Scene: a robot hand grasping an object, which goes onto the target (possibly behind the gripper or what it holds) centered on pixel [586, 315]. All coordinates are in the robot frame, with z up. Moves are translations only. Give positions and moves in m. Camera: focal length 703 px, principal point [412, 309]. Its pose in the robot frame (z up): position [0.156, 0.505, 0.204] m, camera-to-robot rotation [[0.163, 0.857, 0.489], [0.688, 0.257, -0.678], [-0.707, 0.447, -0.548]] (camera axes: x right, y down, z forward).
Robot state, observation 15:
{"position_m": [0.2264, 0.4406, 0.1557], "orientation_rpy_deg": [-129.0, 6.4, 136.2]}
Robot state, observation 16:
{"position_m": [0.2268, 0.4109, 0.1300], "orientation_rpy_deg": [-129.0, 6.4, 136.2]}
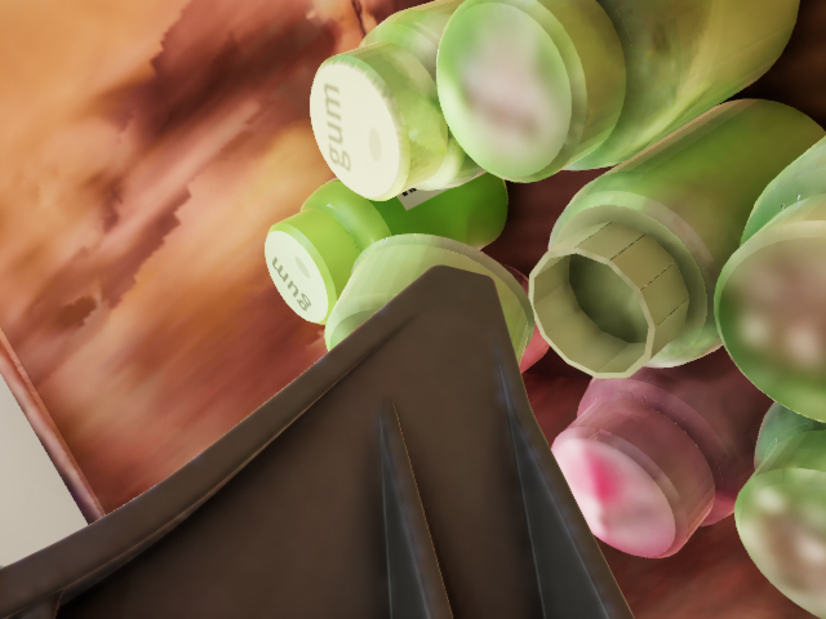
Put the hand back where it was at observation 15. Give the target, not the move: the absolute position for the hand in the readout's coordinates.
[0.2264, 0.4406, 0.1557]
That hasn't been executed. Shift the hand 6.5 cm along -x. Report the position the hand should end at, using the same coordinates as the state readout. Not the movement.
[0.1618, 0.4109, 0.1300]
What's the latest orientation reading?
[-129.0, 6.4, 136.2]
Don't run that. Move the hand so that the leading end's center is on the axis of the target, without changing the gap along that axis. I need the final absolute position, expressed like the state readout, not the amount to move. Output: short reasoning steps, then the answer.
Now at [0.2268, 0.4109, 0.1300]
Move by [0.0104, 0.0171, 0.0000]
x: 0.2268 + 0.0104 = 0.2372
y: 0.4109 + 0.0171 = 0.4280
z: 0.1300 + 0.0000 = 0.1300
Answer: [0.2372, 0.4280, 0.1300]
